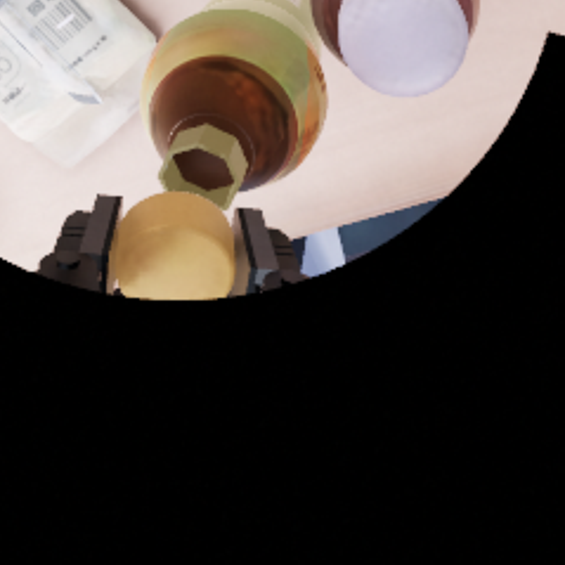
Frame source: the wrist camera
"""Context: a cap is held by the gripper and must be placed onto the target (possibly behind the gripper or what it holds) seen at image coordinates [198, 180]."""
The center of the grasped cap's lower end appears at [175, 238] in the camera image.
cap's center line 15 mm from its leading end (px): [174, 273]
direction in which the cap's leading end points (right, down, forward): [-0.01, -0.63, 0.78]
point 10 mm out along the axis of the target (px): [190, 198]
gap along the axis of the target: 27.8 mm
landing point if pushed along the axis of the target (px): [198, 185]
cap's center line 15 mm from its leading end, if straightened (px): [160, 272]
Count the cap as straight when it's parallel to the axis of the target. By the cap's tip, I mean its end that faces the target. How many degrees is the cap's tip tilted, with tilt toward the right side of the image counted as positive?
-13°
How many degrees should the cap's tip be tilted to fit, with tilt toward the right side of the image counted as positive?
13°
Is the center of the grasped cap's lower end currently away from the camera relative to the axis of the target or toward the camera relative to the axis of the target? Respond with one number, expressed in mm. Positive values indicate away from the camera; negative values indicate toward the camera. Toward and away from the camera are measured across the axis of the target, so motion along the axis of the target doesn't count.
1.6
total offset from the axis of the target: 1.6 mm
